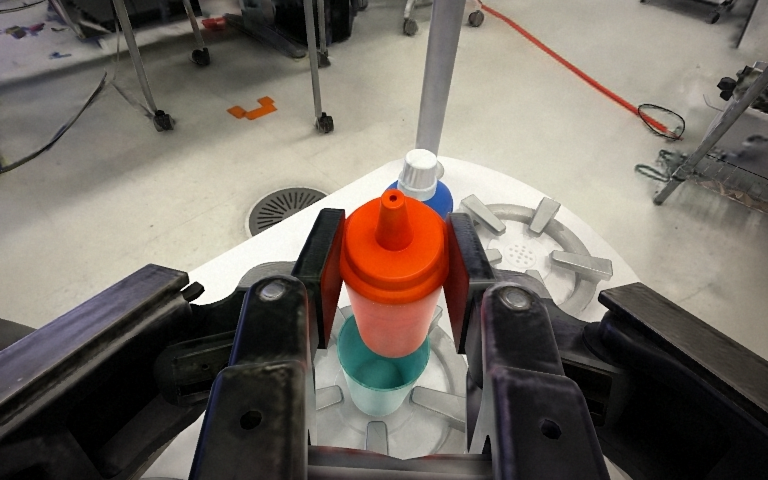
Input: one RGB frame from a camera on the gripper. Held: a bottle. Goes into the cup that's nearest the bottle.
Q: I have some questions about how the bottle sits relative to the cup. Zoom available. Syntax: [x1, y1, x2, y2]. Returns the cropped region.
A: [180, 20, 630, 470]
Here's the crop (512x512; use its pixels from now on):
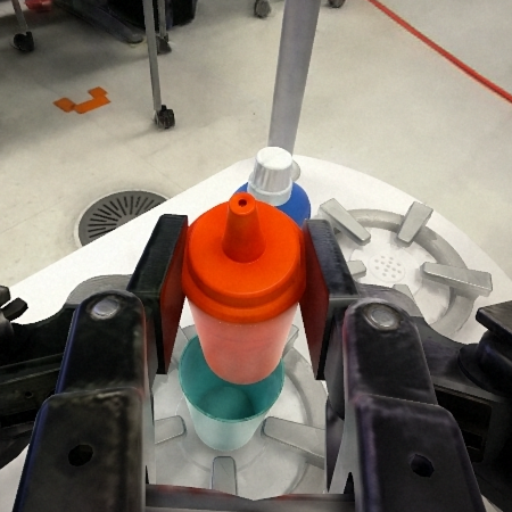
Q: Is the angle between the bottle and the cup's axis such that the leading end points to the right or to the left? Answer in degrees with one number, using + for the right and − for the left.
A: +2.4
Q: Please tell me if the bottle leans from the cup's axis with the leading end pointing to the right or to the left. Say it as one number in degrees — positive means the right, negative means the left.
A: +2.4
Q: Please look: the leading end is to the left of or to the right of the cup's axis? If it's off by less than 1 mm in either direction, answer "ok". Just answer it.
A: right
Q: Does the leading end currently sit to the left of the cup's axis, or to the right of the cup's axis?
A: right
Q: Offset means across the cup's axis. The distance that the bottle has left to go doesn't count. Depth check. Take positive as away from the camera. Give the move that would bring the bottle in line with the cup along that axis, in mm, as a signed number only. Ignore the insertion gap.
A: -5
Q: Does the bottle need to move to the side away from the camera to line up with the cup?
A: No
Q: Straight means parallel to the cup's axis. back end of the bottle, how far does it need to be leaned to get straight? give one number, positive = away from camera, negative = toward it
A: +13.1°
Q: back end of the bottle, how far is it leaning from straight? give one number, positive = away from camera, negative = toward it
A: -13.1°
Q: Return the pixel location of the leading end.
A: (242, 343)
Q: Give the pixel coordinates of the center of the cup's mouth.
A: (231, 367)
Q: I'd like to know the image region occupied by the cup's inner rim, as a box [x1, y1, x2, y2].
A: [181, 323, 282, 419]
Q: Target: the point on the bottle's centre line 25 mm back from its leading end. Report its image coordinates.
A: (242, 326)
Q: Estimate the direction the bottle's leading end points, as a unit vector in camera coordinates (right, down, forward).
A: [0.02, 0.46, 0.89]
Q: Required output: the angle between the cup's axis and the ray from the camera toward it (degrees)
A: 24.5
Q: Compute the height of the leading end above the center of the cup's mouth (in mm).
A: 15
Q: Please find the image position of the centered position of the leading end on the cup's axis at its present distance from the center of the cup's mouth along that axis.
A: (233, 352)
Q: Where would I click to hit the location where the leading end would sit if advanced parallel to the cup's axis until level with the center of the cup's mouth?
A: (240, 359)
